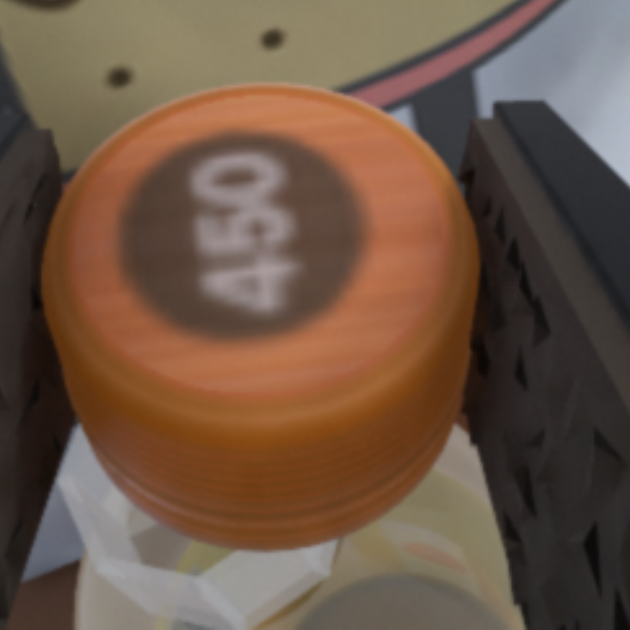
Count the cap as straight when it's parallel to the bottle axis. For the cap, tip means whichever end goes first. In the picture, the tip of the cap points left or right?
left
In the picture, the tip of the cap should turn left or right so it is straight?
right
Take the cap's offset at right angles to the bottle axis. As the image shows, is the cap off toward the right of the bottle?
Yes
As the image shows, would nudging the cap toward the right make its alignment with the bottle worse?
Yes
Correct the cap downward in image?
Yes
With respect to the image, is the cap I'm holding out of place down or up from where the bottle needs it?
up
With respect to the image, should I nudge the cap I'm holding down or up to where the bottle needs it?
down
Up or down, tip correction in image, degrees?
Up 3°
